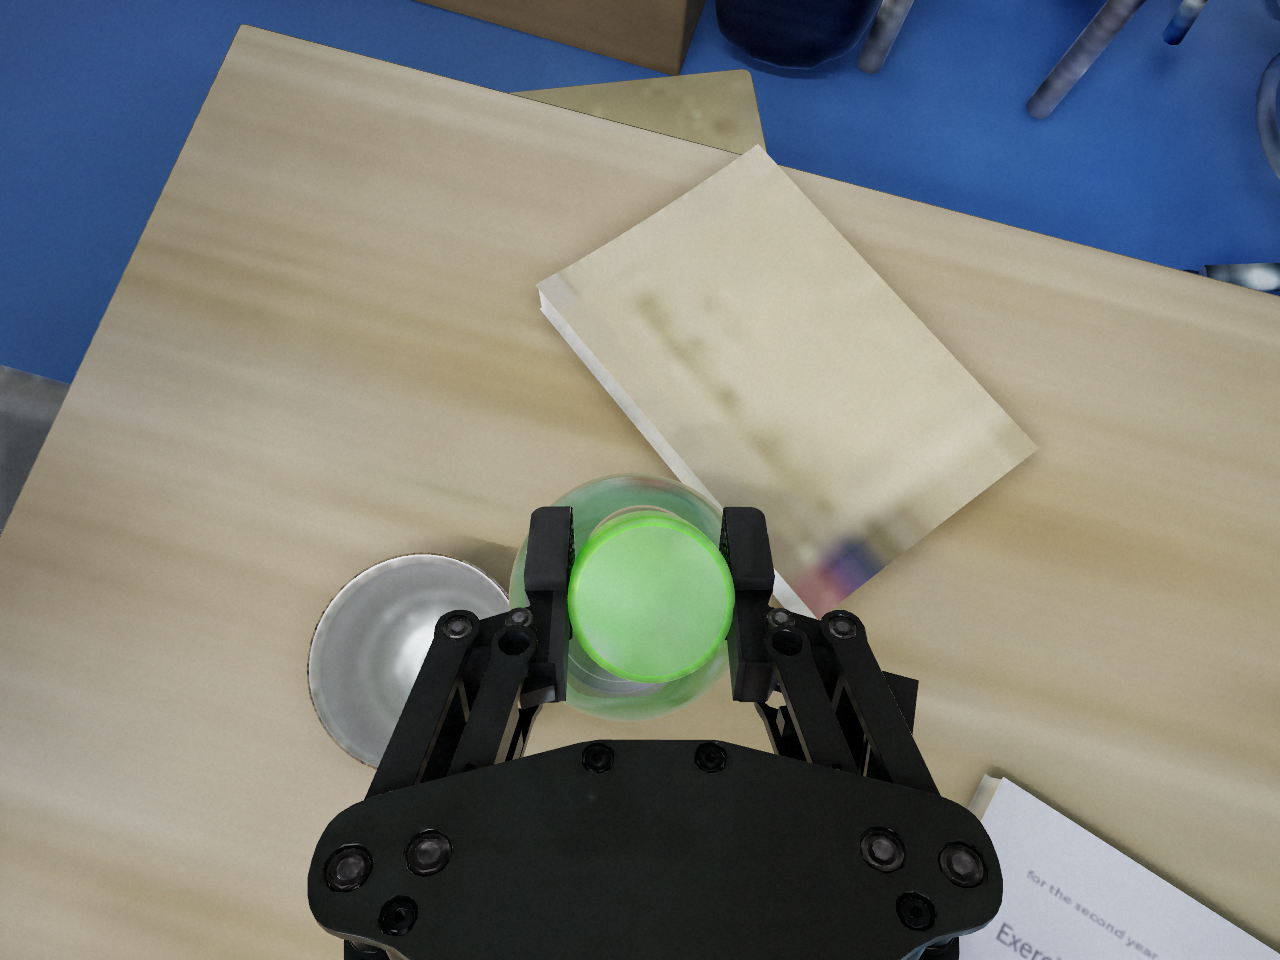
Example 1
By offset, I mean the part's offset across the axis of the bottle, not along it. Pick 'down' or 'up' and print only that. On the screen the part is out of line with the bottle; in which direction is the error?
down
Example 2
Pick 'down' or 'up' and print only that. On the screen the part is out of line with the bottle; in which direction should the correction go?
up
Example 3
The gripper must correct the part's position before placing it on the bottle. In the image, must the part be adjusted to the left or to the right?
To the left
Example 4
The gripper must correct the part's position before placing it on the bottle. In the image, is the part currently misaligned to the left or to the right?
To the right
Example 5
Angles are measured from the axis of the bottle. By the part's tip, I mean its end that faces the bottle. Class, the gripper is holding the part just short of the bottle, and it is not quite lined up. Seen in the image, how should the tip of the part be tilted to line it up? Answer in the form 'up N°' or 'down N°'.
down 14°
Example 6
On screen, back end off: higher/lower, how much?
Lower, 14°
